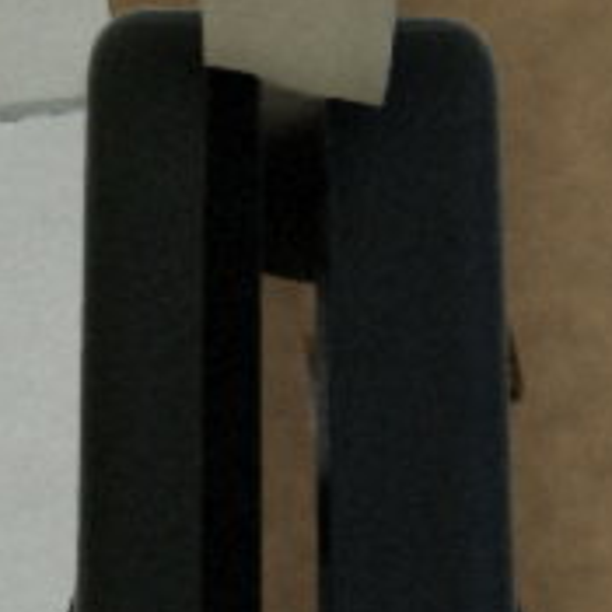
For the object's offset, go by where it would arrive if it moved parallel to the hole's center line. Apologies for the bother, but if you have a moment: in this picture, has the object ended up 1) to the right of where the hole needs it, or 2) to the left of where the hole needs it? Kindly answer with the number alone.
2
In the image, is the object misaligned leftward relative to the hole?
Yes
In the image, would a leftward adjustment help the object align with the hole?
No
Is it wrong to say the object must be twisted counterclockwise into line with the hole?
No
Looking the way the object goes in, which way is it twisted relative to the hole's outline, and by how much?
Clockwise, 22°
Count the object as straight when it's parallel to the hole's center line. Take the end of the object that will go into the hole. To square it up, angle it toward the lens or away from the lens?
Toward the lens
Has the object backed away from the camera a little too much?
No
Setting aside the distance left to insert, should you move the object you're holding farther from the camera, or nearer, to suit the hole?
Farther
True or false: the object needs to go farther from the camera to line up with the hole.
True
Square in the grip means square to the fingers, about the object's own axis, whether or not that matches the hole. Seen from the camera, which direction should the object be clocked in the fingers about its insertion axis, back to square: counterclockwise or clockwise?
counterclockwise
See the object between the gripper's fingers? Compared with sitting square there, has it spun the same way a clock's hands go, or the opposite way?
It has spun the same way as a clock's hands, by 12°.
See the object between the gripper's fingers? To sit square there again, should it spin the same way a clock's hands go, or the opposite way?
It should spin the opposite way to a clock's hands, by 12°.
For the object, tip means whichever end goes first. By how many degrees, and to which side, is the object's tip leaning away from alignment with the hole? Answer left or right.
6 degrees, left
